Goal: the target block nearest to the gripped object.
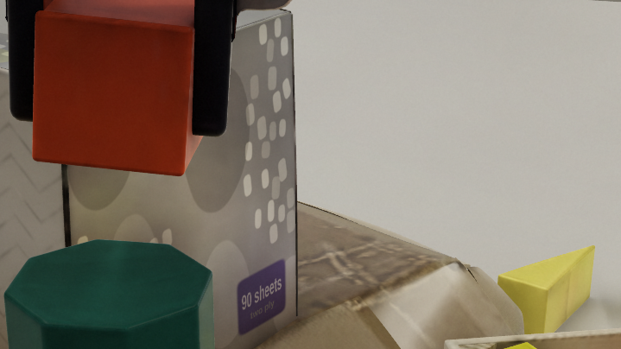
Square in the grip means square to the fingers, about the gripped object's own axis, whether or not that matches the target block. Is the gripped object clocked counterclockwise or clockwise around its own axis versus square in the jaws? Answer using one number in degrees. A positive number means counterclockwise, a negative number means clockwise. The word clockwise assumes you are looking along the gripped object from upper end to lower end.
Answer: -4
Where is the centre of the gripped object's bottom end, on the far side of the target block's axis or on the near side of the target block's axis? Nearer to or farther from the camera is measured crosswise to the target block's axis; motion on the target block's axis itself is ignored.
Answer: far side
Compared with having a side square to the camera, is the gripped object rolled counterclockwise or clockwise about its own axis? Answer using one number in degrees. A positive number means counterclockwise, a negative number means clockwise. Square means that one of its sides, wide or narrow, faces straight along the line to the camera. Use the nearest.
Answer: -10
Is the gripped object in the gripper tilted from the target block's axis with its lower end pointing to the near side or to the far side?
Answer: near side
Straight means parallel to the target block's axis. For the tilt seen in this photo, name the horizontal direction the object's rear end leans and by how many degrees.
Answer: Right, 5°
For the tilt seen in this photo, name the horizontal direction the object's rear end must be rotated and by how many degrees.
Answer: Left, 5°
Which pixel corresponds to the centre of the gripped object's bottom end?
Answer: [122, 149]
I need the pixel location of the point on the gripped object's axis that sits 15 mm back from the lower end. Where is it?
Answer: [125, 75]
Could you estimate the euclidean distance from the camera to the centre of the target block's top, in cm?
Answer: 28.9 cm
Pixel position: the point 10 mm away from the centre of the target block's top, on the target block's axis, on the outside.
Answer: [108, 233]
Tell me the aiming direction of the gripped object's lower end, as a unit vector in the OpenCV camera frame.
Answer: [-0.12, 0.94, 0.33]
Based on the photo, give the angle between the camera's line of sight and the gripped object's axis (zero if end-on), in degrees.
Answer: 74
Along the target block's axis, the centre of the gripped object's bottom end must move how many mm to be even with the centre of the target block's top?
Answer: 22.7 mm
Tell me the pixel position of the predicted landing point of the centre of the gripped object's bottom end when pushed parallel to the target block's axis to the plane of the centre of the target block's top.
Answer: [126, 252]
